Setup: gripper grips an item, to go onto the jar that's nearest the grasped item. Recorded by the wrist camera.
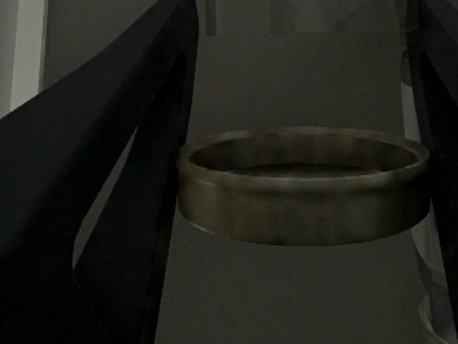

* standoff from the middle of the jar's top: 21 mm
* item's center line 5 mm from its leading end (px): (302, 174)
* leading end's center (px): (302, 146)
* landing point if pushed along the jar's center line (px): (299, 33)
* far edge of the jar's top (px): (310, 33)
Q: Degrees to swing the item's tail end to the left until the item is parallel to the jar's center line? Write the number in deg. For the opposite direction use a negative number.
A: -1
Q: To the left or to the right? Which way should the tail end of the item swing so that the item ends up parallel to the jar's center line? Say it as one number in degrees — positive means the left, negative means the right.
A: -1
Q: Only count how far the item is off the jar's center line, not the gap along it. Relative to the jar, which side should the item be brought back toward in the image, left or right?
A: Right
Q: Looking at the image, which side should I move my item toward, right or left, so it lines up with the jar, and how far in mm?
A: Right, 2 mm
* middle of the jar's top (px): (311, 33)
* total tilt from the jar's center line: 1°
